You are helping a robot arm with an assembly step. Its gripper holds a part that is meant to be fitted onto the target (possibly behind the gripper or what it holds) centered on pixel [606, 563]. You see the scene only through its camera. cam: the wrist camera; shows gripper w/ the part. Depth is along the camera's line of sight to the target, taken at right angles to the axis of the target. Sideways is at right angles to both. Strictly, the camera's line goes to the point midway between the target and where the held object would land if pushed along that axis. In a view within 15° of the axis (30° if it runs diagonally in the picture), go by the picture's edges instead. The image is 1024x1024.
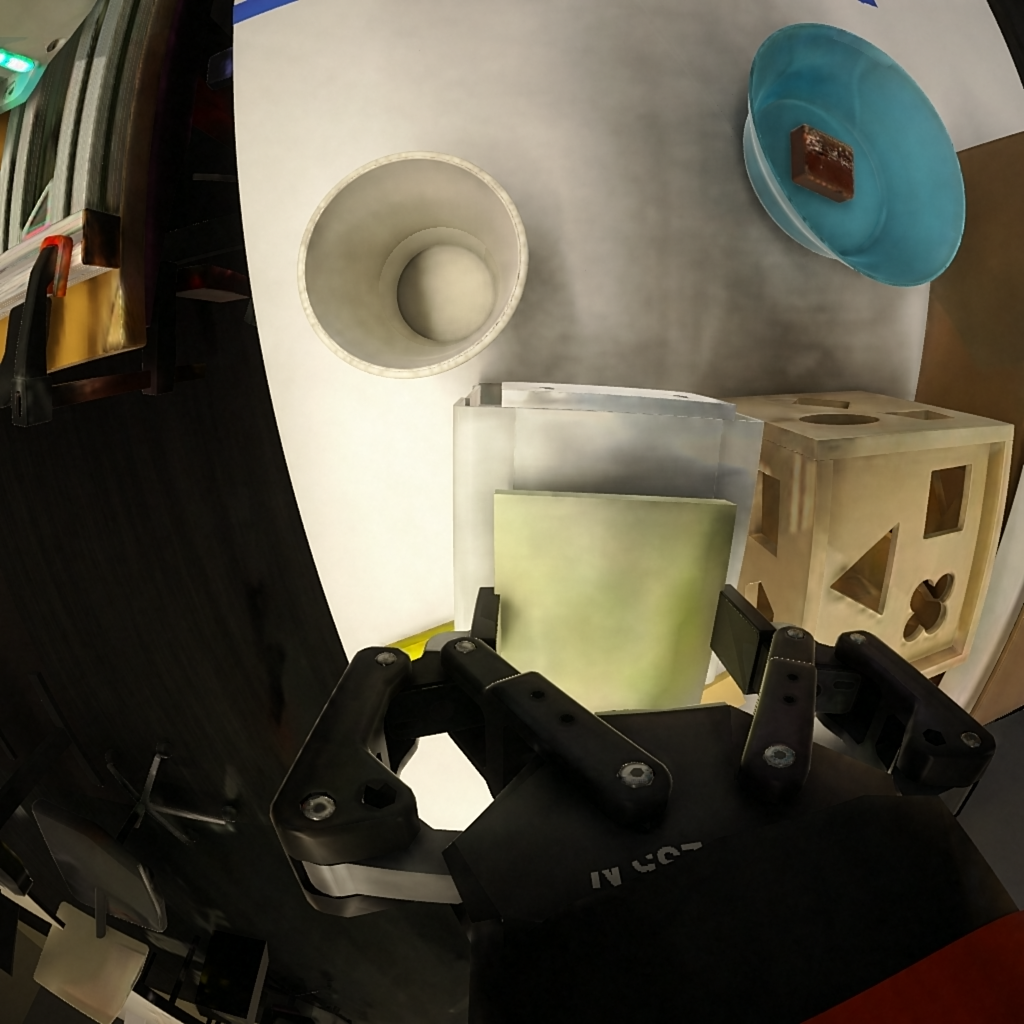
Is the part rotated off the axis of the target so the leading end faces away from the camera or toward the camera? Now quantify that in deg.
Away, 2°
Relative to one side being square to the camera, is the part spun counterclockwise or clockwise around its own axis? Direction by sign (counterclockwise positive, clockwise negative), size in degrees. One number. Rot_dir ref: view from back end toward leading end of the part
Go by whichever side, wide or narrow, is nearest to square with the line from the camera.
-23
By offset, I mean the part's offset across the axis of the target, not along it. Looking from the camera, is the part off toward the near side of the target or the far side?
Far side
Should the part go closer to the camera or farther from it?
Closer
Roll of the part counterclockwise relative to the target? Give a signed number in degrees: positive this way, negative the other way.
1
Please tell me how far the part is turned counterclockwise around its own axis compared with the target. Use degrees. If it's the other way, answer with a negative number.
1
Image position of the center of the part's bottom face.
(606, 606)
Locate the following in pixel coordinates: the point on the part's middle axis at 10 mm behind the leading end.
(612, 621)
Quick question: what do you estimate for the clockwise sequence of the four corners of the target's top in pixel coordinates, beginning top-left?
(502, 389), (726, 402), (677, 690), (496, 695)
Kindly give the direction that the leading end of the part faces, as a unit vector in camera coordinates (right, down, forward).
[0.00, -0.29, 0.96]
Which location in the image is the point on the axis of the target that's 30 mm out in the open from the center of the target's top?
(624, 602)
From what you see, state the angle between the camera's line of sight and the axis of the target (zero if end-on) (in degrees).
27°
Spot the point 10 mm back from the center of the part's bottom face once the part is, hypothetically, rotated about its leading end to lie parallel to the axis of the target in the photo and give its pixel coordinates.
(612, 621)
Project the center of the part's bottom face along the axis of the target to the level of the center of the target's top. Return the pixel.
(598, 586)
